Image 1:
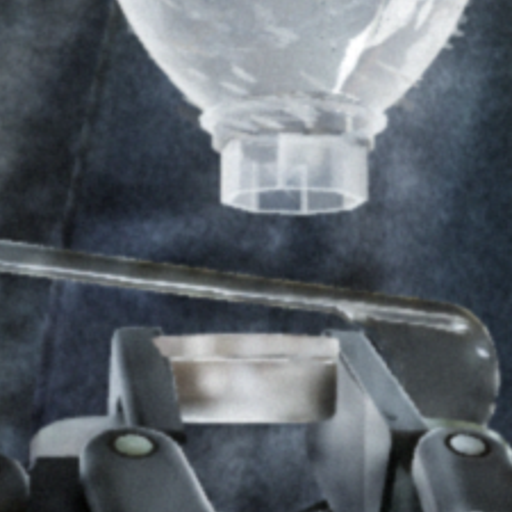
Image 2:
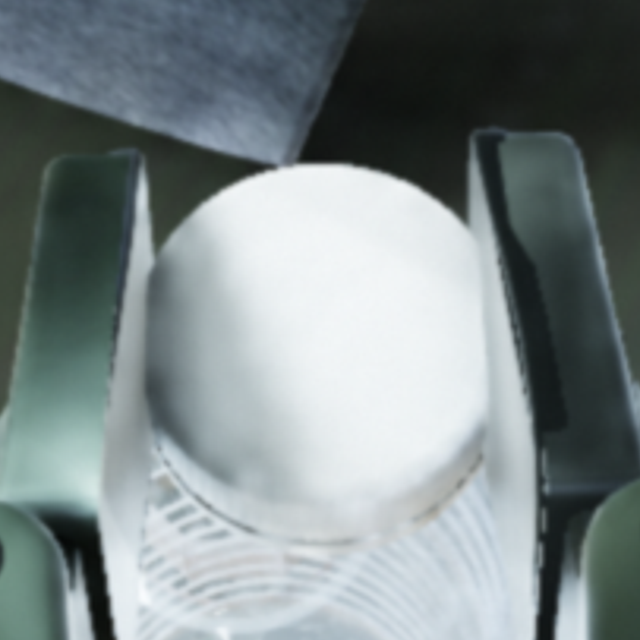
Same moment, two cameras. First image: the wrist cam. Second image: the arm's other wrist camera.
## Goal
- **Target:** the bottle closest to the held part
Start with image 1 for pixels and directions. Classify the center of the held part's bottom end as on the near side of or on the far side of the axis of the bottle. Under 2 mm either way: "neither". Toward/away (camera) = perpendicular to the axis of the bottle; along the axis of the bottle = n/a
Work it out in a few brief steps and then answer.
Image 1: leading end at [243, 340], bottle at [293, 201]
Image 2: leading end at [323, 383], bottle at [231, 439]
Let g be the gap along the axis, d the offset away from image 1's camera, and s the offset to the right in image 1
s ≈ -7.3 mm
In image 1 it looks 20.6 mm out along the axis: 0.98 g + 0.18 d = 20.6
In image 2 it looks 3.4 mm out along the axis: 0.35 g + 0.93 d - 0.1 s = 3.4
Solving: g = 22.0 mm, d = -5.4 mm
Answer: near side
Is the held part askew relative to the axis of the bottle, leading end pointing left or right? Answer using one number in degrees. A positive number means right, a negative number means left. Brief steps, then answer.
Leading end at [243, 340]
10 mm back along its center line: [243, 407]
If it were straight, that would be at [242, 407]
The difference has a component of 1.3 px right
At about 6.72 px/mm, that's 1.3 / 6.72 = 0.2 mm
Its back end leans asin(0.2 / 10) = 1° that way, so its leading end points left
Answer: -1
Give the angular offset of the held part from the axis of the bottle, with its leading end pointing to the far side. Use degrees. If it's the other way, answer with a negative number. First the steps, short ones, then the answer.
If it were straight, the held part would be seen about 87° from end-on
It's seen about 87° from end-on
Its back end leans 87 - 87 = 0°
Answer: 0
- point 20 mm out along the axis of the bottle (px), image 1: [292, 330]
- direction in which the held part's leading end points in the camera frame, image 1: [0.01, -0.99, 0.10]
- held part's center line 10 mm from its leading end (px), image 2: [321, 333]
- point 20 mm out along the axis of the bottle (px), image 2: [219, 353]
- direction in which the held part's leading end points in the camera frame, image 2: [0.01, 0.42, 0.91]
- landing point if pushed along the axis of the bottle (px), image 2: [323, 474]
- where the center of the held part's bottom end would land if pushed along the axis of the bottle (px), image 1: [246, 194]
